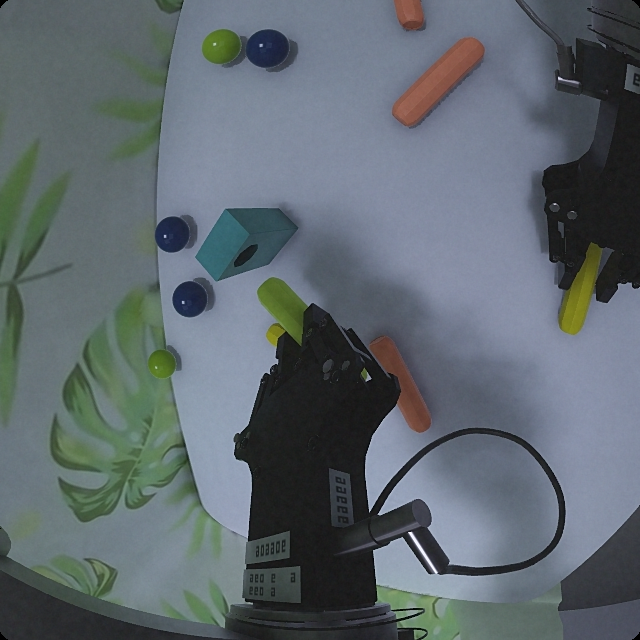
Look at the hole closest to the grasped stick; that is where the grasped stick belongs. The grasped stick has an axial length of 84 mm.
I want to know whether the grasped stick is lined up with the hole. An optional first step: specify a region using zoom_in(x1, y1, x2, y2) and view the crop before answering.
zoom_in(200, 210, 330, 340)
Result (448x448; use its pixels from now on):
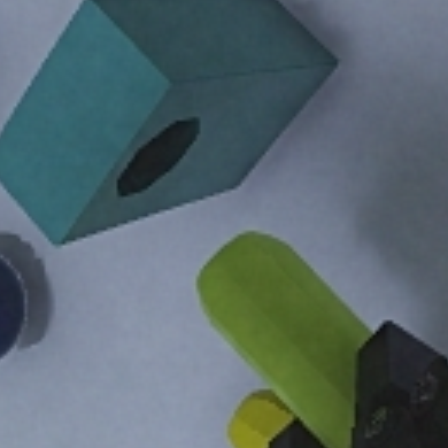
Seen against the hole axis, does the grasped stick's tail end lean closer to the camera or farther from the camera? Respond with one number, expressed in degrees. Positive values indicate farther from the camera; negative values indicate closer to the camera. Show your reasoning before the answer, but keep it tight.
If it were straight, the grasped stick would be seen about 77° from end-on
It's seen about 77° from end-on
Its tail end leans 77 - 77 = 0°
=> 0
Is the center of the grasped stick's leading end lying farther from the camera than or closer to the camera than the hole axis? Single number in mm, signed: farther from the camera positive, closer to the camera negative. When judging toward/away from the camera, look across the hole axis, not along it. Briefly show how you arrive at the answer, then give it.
Leading end at [223, 257], hole at [158, 157]
Gap along the axis ≈ 23.2 mm
Pushed straight in, it lands at [141, 167]
Its miss has a component of 4.6 px closer to the camera
Scale that way ≈ 1.78 px/mm
Offset = 4.6 / 1.78 = 2.6 mm
=> -2.6
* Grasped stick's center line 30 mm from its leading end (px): [338, 378]
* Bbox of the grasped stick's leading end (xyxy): [191, 226, 254, 287]
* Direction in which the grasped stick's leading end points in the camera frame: [-0.69, -0.72, 0.02]
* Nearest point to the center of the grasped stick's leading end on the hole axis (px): [240, 245]
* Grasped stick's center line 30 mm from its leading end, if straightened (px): [337, 379]
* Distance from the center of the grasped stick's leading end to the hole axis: 4.4 mm
